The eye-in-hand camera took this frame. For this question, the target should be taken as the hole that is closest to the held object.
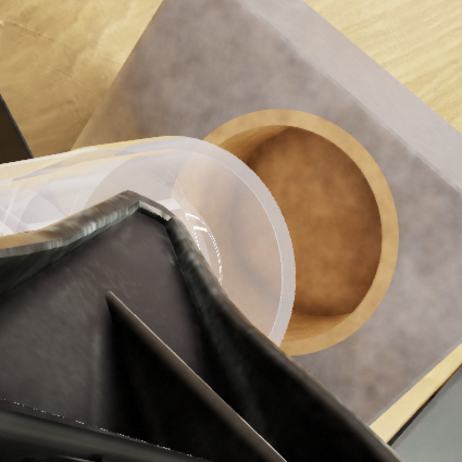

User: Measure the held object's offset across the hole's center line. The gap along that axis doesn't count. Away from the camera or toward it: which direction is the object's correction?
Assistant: Away from the camera.

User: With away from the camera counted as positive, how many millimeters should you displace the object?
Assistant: 2.7 mm

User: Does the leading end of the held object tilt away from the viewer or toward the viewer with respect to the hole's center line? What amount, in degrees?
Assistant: 1.3 degrees away

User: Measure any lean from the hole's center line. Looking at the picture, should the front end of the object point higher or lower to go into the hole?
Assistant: higher

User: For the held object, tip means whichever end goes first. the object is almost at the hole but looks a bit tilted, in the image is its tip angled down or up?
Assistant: its tip is angled down.

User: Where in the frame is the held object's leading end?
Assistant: (168, 273)

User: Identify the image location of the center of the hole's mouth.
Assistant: (273, 236)

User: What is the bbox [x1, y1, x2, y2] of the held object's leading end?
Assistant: [62, 136, 295, 406]

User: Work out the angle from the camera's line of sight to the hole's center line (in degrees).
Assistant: 25.2

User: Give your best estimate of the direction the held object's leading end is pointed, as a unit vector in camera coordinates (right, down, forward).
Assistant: [0.58, -0.13, 0.80]

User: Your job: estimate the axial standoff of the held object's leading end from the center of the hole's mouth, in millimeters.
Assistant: 66.4

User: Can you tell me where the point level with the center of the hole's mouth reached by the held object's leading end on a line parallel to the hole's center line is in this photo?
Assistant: (281, 236)
